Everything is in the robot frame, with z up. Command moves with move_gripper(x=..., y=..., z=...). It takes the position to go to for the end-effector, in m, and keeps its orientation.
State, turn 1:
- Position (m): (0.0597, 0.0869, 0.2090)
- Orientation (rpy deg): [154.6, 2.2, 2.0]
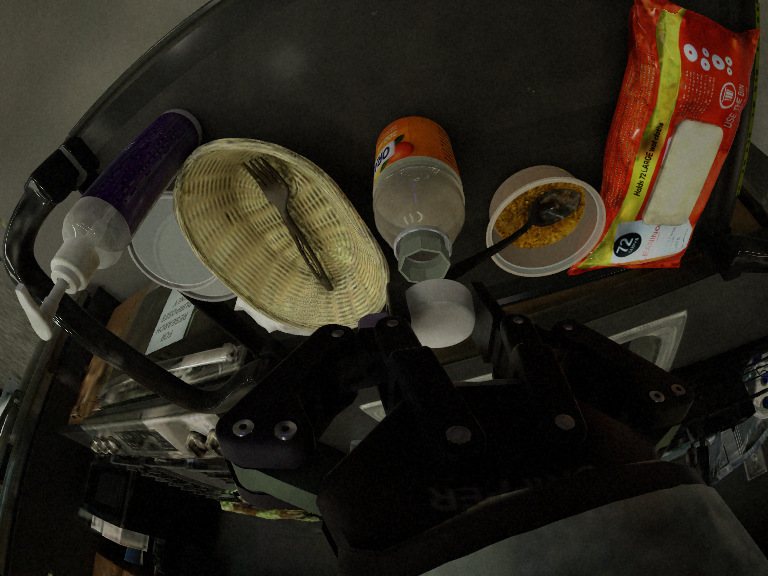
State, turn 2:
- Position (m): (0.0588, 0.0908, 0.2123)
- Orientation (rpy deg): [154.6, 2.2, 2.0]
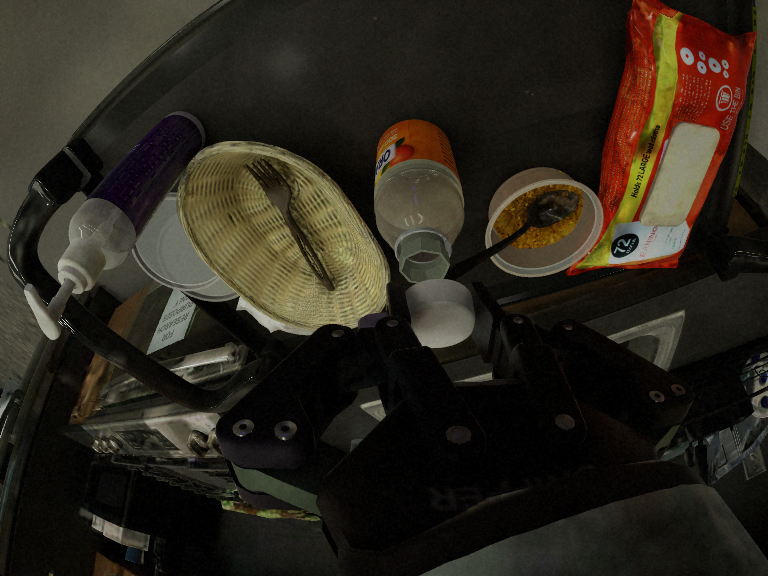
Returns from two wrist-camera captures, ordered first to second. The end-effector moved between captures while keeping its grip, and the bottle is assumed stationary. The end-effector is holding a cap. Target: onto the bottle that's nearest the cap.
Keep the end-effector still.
move_gripper(x=0.0588, y=0.0908, z=0.2123)
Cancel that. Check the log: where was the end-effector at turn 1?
(0.0597, 0.0869, 0.2090)
